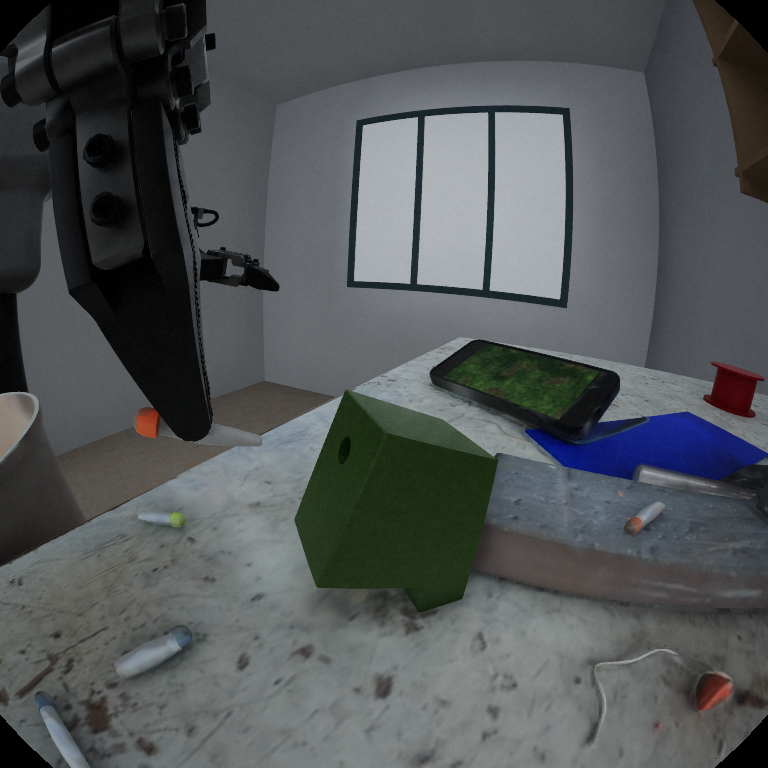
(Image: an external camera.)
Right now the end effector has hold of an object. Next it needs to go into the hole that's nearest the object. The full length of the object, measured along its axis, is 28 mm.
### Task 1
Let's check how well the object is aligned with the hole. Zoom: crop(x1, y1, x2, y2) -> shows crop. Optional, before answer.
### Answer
crop(100, 280, 460, 640)
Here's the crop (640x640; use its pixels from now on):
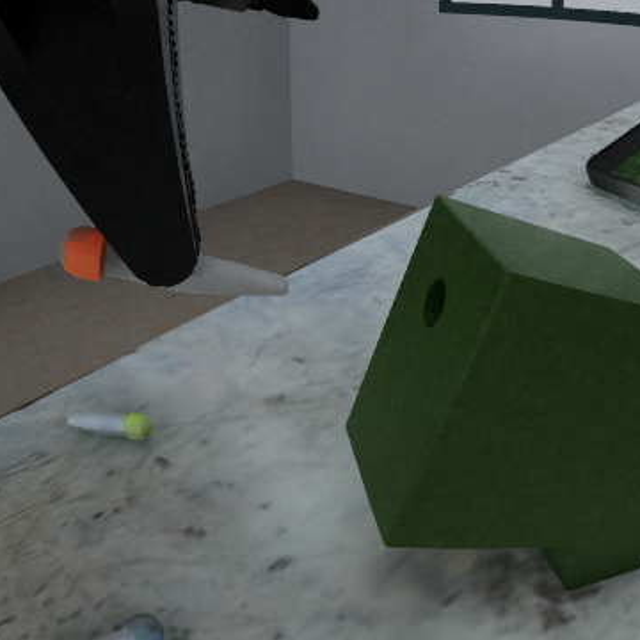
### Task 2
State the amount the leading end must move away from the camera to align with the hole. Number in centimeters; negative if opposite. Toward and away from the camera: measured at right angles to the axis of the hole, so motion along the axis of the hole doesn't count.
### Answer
0.22
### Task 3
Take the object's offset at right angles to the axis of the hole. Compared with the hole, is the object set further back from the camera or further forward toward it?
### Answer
Further forward
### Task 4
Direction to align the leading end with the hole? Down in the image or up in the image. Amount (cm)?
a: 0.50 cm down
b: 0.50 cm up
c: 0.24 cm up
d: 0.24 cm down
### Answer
c
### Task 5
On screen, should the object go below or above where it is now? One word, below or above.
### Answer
above
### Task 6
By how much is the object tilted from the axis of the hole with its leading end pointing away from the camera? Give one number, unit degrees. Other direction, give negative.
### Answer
-2
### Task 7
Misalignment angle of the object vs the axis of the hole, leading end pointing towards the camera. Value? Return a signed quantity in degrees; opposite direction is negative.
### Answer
2
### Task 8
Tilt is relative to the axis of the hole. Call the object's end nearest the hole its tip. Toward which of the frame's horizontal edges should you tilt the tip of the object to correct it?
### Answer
Toward the bottom edge
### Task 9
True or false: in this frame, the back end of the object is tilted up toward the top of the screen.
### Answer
False
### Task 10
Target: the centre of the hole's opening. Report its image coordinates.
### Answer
(434, 302)
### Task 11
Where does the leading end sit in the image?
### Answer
(287, 286)
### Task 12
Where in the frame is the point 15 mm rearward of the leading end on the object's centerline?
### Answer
(163, 267)
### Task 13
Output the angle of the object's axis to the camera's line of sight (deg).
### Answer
80
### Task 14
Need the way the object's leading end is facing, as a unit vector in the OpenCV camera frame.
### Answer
[0.87, 0.18, 0.47]
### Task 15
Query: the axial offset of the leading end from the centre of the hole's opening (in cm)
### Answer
2.03
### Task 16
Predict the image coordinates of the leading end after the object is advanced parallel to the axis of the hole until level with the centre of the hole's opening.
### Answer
(437, 321)
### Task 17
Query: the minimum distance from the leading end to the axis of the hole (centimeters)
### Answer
0.32
